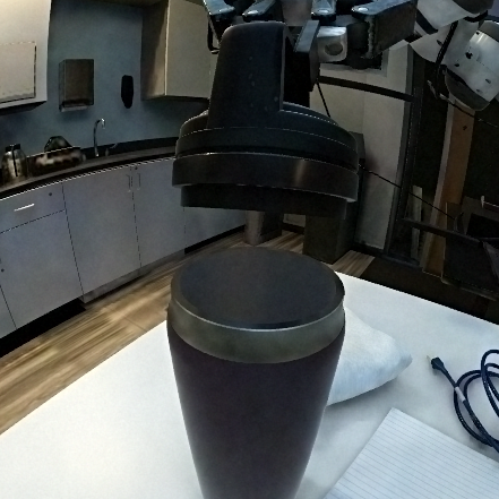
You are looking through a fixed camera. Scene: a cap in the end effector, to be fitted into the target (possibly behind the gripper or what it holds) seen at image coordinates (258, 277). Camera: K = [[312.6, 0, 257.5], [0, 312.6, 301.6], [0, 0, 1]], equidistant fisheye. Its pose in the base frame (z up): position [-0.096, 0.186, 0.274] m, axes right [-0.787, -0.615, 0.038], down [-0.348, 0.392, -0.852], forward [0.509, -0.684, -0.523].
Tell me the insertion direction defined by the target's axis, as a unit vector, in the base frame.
[0.00, 0.00, -1.00]

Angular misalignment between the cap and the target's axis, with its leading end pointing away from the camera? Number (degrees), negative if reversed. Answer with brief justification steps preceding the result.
If it were straight, the cap would be seen about 75° from end-on
It's seen about 89° from end-on
Its tail end leans 89 - 75 = 14° away from the camera, so its leading end points towards the camera
Answer: -14

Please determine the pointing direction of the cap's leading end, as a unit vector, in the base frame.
[-0.12, 0.22, -0.97]

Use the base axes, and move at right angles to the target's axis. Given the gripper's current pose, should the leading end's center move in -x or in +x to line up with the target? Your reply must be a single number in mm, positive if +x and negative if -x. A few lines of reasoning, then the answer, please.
Move right ≈ -0.7 mm, along [-0.80, -0.60, 0.00]
Move away from the camera ≈ -5.5 mm, along [0.60, -0.80, 0.00]
x: -0.7 × -0.8 + -5.5 × 0.6 = -2.7 mm
Answer: -2.7

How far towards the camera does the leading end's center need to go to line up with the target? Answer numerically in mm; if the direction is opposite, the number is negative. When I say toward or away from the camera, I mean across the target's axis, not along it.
5.5

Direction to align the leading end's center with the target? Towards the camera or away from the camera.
towards
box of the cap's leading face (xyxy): [180, 206, 344, 219]
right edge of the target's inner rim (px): (335, 281)
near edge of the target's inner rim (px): (255, 323)
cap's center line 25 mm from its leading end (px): (267, 153)
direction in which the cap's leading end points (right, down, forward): [-0.08, 0.95, 0.30]
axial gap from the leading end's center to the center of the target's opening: 29.6 mm
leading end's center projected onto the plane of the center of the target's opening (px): (259, 272)
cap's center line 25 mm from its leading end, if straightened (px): (265, 152)
